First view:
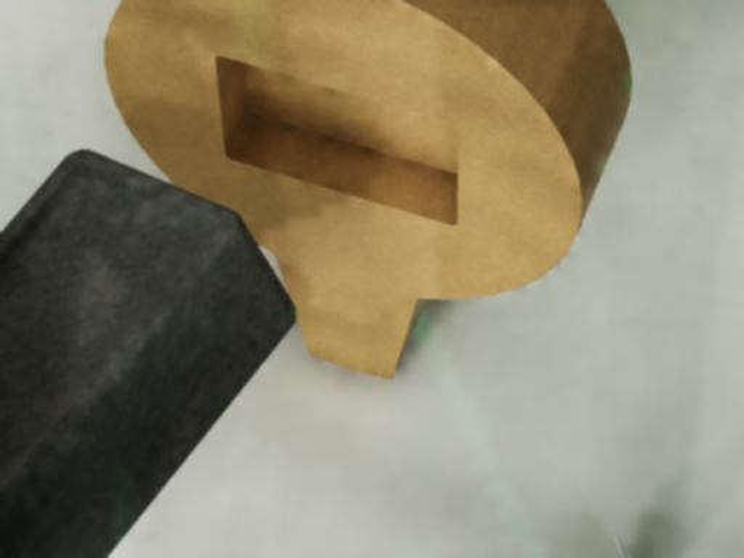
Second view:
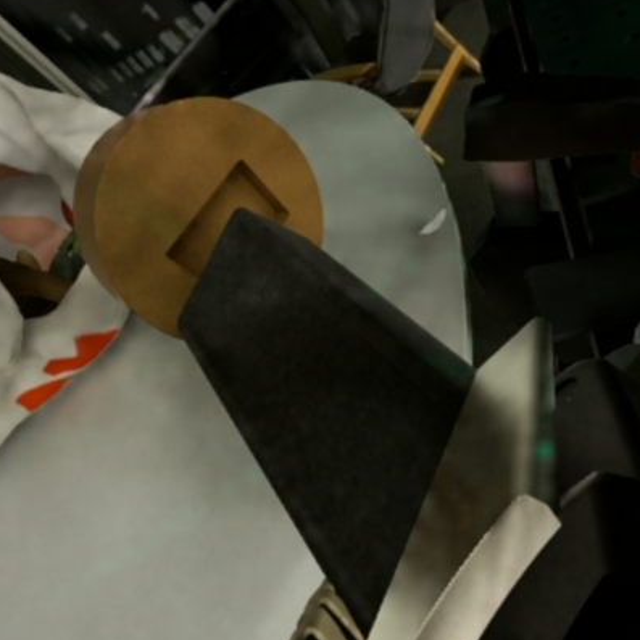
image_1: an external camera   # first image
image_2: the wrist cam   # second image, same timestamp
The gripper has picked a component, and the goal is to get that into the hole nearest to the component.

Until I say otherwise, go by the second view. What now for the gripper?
Swing the component's back end 17° toward the top of the picture, pivoting on its leading end. Turn it 19° clockwise, as seen from its back end. Shift the component 16.4 mm toward the top of the picture and 9.7 mm away from the viewer. Then slide it straight in.

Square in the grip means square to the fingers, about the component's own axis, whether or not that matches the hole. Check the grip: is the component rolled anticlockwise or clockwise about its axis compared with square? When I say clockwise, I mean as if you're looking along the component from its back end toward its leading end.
anticlockwise

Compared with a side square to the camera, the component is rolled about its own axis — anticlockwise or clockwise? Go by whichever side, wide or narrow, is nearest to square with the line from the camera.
anticlockwise
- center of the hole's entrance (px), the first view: [337, 142]
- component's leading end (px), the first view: [191, 225]
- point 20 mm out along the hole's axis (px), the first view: [301, 217]
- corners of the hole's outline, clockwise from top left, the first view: [214, 54], [458, 125], [457, 227], [225, 157]
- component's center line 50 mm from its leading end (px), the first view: [32, 417]
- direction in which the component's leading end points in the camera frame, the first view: [0.59, -0.74, 0.33]
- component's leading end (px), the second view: [241, 277]
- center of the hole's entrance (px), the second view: [234, 232]
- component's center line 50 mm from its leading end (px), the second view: [315, 358]
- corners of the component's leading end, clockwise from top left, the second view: [233, 205], [302, 238], [248, 333], [174, 320]
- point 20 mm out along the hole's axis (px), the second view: [259, 238]
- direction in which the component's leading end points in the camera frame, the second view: [-0.61, -0.53, 0.59]
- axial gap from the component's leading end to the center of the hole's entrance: 31.1 mm
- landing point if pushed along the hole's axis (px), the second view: [203, 262]
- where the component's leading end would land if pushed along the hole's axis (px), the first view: [250, 108]
